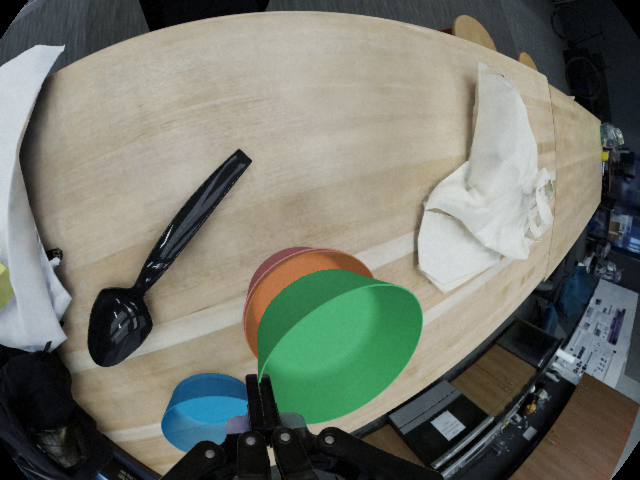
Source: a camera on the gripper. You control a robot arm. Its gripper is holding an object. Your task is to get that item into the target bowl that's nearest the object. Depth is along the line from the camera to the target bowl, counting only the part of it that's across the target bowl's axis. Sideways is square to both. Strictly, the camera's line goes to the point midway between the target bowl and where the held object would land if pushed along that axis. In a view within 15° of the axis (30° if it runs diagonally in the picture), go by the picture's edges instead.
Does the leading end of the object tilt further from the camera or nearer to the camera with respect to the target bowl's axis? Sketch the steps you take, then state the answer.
If it were straight, the object would be seen about 40° from end-on
It's seen about 46° from end-on
Its rear end leans 46 - 40 = 6° further from the camera, so its leading end points nearer to the camera
=> nearer

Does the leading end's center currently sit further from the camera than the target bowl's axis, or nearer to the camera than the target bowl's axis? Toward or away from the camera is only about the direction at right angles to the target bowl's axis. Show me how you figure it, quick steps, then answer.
Leading end at (319, 325), target bowl at (317, 320)
Gap along the axis ≈ 15.4 mm
Pushed straight in, it lands at (311, 316)
Its miss has a component of 7.1 px nearer to the camera
Scale that way ≈ 0.96 px/mm
Offset = 7.1 / 0.96 = 7.4 mm
=> nearer

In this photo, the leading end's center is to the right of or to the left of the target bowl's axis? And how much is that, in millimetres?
left, 1.8 mm

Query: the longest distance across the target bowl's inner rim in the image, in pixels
140 px

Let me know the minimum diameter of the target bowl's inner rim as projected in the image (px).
111 px

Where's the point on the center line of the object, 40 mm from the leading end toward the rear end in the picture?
(346, 360)

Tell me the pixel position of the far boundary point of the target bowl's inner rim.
(346, 356)

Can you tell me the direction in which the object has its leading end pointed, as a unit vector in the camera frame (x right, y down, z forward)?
[-0.44, -0.32, 0.84]

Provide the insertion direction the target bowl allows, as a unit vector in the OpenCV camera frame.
[-0.40, -0.24, 0.89]

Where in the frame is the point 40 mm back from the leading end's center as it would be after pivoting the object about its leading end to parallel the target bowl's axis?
(343, 357)
